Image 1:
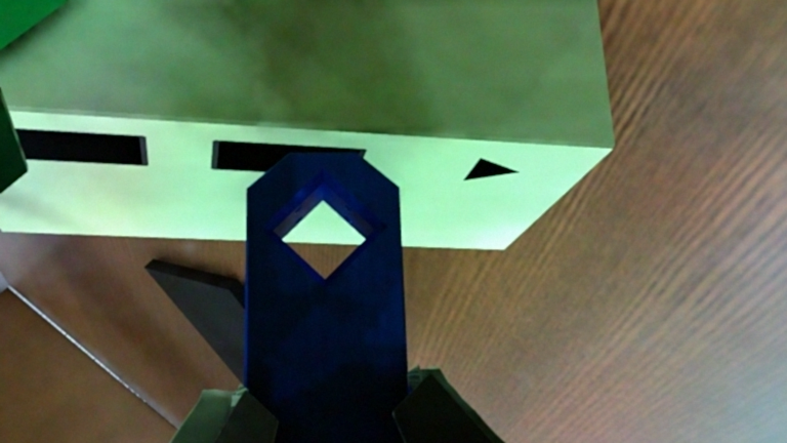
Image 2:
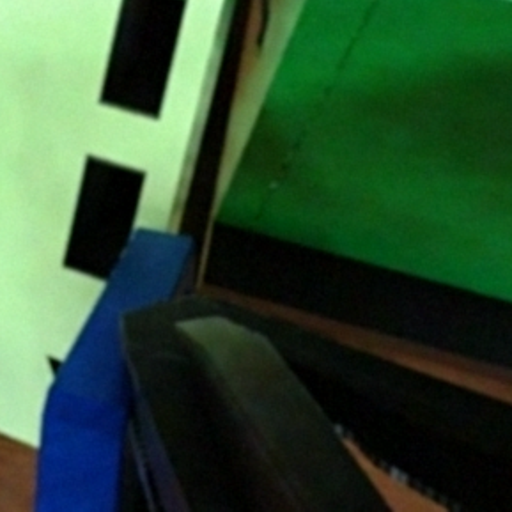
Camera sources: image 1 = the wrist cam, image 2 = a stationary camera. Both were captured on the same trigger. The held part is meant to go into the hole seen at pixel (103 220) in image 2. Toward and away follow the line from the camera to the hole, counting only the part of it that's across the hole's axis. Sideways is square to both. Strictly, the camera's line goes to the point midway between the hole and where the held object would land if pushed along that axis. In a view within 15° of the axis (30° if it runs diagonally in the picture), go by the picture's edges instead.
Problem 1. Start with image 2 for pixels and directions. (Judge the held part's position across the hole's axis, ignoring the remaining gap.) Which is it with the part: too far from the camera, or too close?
Too far from the camera, 0.9 mm.

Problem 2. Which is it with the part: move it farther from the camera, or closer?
Move it closer to the camera, 0.9 mm.

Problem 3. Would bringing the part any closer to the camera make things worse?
No

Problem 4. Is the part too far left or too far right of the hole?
right

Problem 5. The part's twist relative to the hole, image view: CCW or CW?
CCW

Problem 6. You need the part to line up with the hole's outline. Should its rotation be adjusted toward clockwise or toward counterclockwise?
It should be adjusted toward clockwise.

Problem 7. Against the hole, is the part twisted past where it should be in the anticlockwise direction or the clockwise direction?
anticlockwise
